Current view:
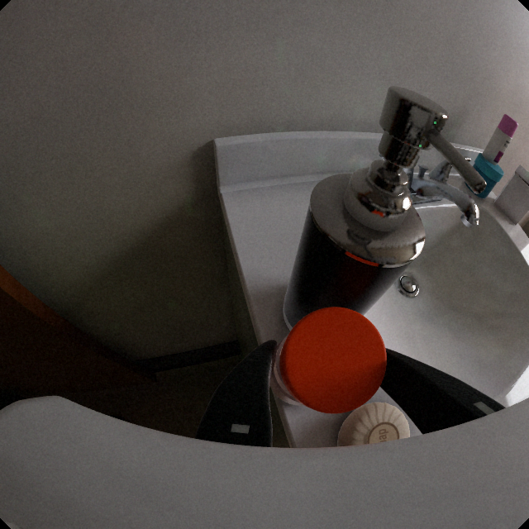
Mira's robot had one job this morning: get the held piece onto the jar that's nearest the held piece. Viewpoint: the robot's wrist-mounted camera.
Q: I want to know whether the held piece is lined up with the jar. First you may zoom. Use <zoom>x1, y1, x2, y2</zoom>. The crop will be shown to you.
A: <zoom>220, 300, 380, 460</zoom>
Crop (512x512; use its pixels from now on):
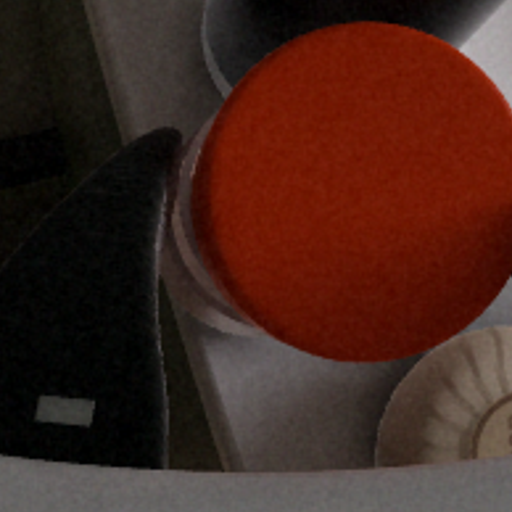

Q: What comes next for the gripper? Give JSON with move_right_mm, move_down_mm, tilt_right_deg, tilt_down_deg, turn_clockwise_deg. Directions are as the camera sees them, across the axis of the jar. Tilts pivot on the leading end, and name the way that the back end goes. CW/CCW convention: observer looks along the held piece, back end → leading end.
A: {"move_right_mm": -2.0, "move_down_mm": -6.1, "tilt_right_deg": 2, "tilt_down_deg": -7, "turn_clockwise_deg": 0}

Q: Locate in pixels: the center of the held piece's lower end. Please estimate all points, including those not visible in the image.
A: (349, 198)

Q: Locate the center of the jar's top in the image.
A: (301, 196)

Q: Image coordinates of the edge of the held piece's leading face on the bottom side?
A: (354, 353)

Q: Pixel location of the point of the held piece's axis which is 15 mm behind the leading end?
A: (373, 189)

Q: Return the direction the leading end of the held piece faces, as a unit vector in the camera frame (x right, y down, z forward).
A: [-0.01, 0.46, 0.89]

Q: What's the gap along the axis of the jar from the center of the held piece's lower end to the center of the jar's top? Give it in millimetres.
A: 25.4 mm

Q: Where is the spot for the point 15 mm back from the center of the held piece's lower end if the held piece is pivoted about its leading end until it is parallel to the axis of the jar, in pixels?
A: (376, 178)

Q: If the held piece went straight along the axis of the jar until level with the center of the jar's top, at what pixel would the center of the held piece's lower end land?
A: (313, 224)
